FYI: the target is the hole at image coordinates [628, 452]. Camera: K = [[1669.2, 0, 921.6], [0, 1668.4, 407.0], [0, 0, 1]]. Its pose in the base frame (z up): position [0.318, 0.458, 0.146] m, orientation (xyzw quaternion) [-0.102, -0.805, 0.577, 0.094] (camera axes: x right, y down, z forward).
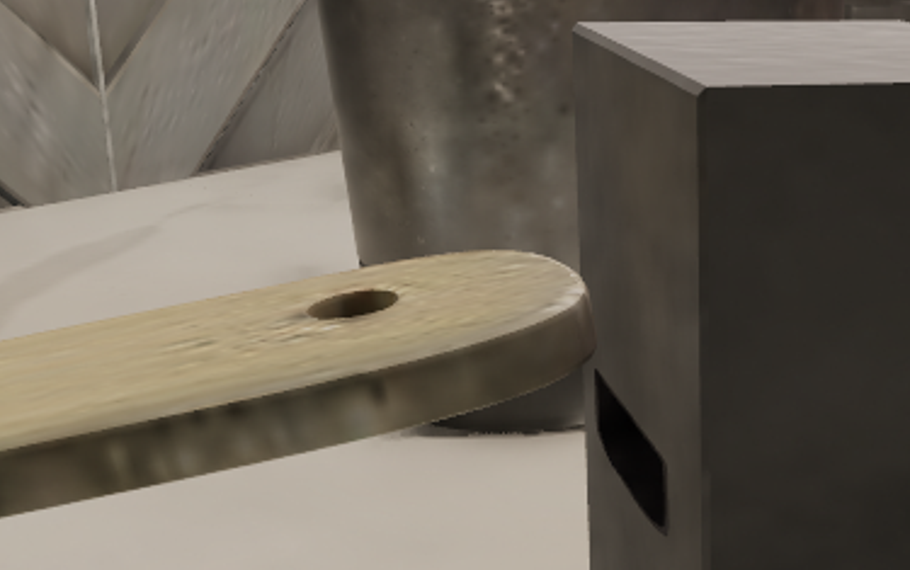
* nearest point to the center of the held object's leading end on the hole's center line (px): (565, 458)

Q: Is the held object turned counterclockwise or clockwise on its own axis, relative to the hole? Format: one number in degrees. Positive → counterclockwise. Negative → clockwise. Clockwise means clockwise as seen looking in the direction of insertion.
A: -2

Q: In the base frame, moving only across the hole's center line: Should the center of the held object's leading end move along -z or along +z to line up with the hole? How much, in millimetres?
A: -z, 18 mm

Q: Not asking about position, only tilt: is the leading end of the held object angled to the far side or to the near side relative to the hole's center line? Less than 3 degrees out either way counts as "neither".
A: neither

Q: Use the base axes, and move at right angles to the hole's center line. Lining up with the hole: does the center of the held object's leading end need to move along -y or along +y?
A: -y

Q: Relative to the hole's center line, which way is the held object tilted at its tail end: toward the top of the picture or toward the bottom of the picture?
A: down

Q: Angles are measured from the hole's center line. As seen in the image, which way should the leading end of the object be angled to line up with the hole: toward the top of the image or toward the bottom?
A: bottom
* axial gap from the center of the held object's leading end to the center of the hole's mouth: 6 mm
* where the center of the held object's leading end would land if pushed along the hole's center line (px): (653, 296)

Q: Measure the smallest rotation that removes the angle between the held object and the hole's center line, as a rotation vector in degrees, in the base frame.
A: [1, -8, -4]
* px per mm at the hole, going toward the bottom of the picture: 10.4

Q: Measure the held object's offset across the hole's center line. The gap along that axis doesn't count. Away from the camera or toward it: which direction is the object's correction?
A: Away from the camera.

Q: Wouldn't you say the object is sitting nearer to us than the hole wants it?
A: Yes
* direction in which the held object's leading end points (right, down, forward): [0.89, -0.25, 0.37]

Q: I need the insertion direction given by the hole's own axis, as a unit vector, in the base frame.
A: [-0.99, -0.11, 0.00]

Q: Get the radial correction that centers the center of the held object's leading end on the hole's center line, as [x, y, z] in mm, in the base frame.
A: [1.3, -11.0, -18.2]
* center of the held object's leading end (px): (583, 300)
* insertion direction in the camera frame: [0.92, -0.09, 0.37]
